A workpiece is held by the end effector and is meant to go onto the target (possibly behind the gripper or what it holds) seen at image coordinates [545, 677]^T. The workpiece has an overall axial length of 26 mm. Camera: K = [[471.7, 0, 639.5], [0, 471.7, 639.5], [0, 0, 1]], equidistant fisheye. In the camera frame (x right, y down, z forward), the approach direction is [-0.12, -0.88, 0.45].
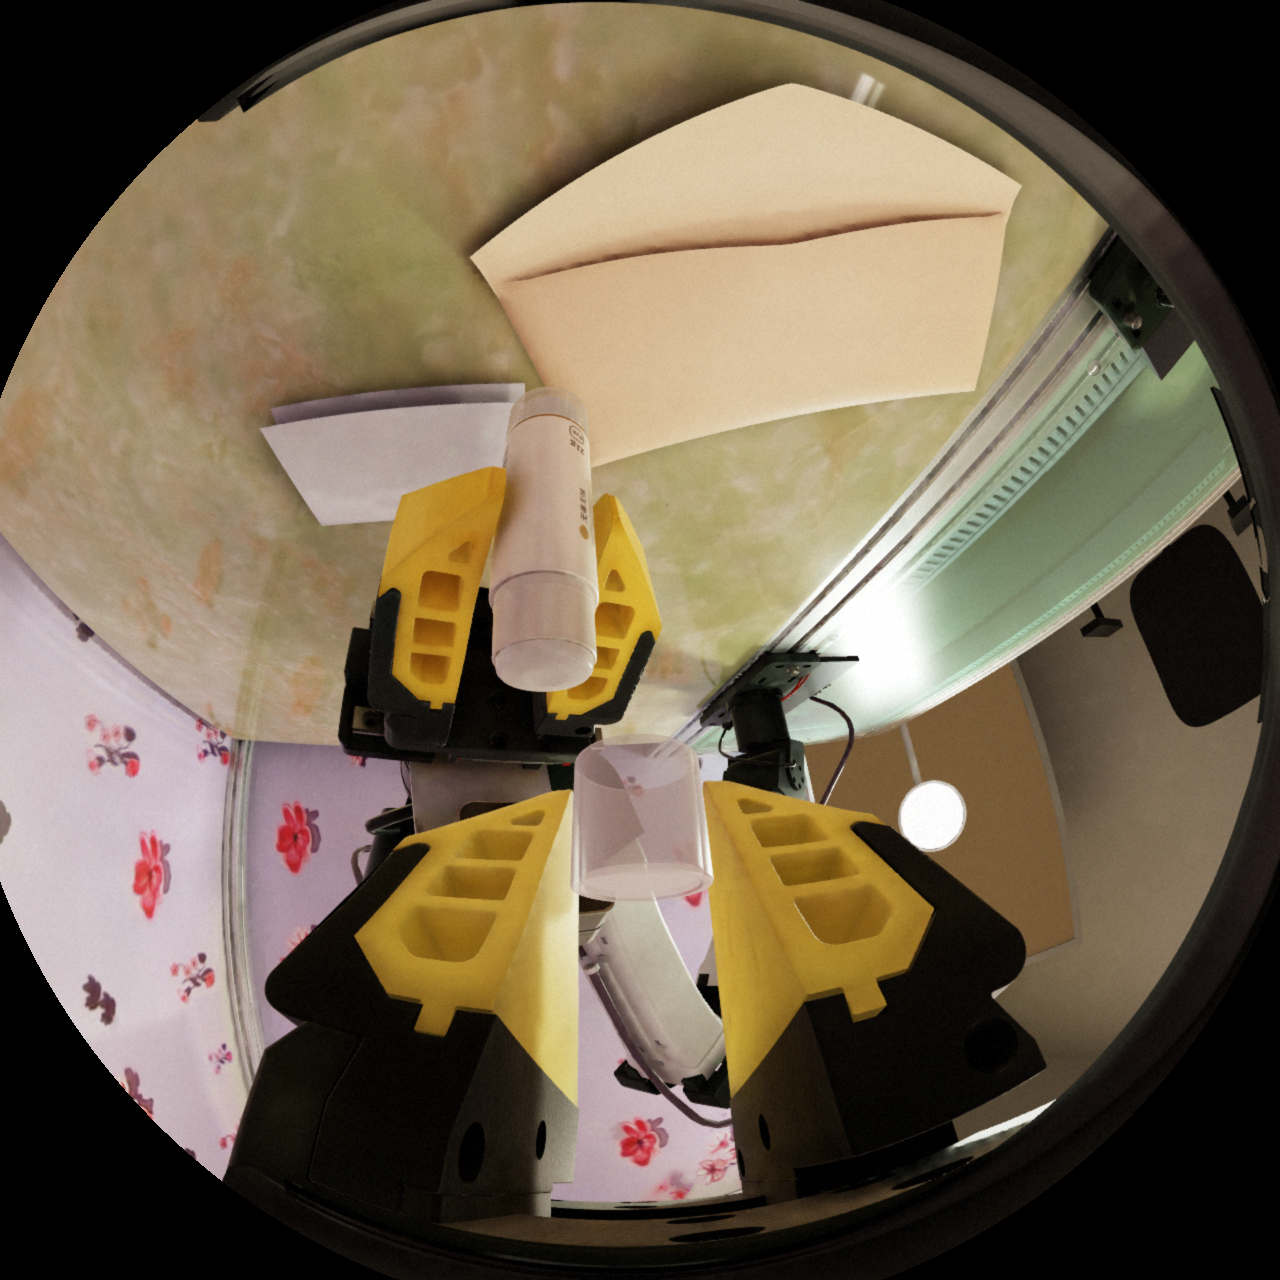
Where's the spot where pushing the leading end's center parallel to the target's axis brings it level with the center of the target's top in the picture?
[626, 680]
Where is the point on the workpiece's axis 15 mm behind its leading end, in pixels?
[639, 833]
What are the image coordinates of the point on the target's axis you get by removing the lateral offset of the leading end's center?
[550, 767]
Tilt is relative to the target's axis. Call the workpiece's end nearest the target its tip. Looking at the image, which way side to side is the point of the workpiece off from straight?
Right
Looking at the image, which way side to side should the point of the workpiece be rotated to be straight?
Left
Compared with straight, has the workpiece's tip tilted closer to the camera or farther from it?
Farther from the camera.
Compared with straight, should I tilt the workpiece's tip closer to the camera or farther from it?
Closer to the camera.
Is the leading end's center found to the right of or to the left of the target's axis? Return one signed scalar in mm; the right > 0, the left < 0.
17.1
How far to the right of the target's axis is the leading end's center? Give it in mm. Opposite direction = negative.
17.1
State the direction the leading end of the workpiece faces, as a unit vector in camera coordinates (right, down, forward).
[-0.04, -0.73, 0.69]
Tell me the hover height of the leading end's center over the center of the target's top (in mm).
19.0 mm
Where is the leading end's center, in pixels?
[636, 765]
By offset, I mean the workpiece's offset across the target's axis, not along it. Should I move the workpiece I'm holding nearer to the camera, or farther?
I should move it nearer.
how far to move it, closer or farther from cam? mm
closer, 5.3 mm
